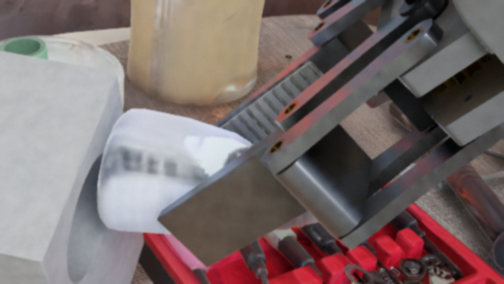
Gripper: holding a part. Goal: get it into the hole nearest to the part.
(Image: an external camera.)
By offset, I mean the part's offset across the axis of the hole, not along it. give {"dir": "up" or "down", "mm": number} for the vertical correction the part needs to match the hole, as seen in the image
{"dir": "down", "mm": 18.1}

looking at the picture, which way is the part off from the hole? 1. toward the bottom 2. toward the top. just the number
2

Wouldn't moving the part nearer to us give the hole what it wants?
Yes

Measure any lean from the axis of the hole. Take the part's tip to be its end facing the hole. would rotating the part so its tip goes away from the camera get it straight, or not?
no

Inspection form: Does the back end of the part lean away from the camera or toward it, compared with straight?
The back end leans 2° toward the camera.
